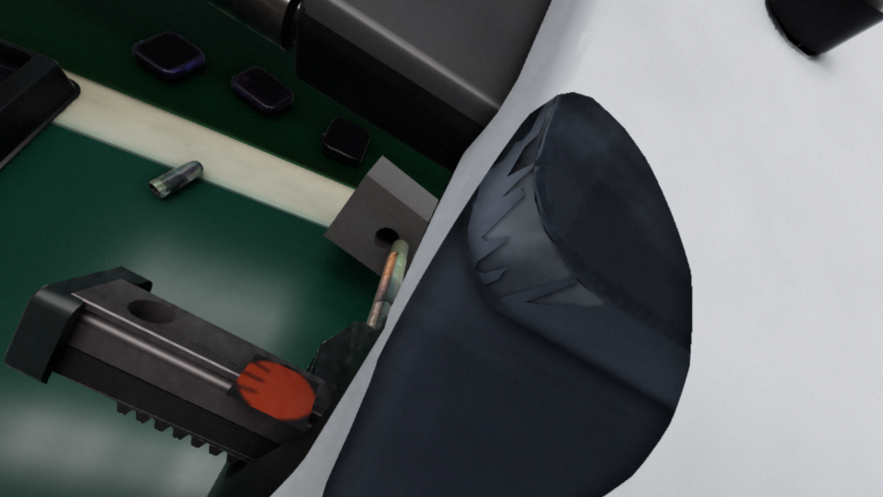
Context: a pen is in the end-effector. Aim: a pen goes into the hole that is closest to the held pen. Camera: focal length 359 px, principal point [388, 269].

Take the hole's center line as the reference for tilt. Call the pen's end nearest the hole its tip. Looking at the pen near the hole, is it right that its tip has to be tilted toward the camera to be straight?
No

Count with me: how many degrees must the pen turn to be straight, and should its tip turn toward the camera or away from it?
1.5 degrees, away from the camera.

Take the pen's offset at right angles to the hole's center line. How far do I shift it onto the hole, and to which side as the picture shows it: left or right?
8.8 mm to the left
